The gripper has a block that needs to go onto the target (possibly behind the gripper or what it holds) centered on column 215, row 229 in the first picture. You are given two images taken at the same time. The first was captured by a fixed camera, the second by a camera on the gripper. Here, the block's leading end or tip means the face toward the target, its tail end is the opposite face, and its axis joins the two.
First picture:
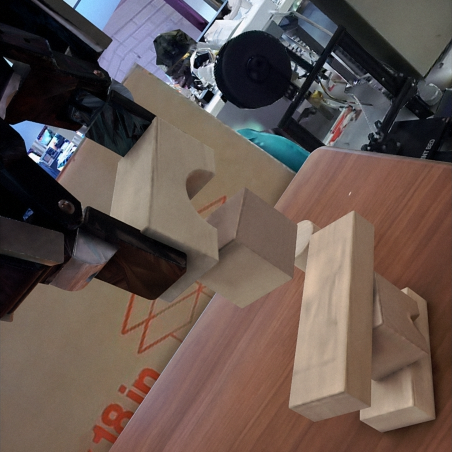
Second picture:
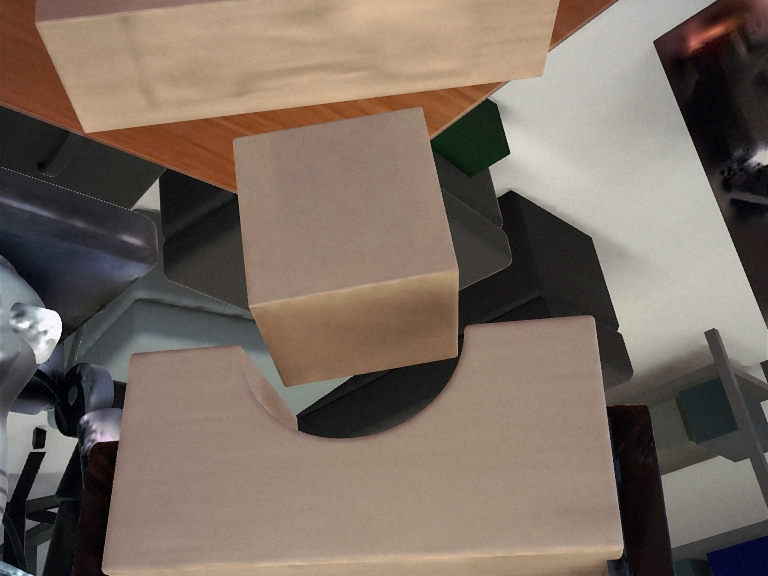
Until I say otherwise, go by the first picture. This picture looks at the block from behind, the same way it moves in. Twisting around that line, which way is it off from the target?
Counterclockwise.
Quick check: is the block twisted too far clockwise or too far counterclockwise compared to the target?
counterclockwise
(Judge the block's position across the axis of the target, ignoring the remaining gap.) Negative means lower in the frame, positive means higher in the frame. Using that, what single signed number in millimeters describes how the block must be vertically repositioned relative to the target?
+2.1 mm
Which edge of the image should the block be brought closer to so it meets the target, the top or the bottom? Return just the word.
top
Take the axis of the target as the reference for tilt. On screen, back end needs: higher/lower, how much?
Higher, 6°
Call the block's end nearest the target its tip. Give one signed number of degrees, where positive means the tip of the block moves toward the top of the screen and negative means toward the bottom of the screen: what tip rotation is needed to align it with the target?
-6
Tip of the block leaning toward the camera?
No
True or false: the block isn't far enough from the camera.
False
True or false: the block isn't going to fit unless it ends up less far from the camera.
True
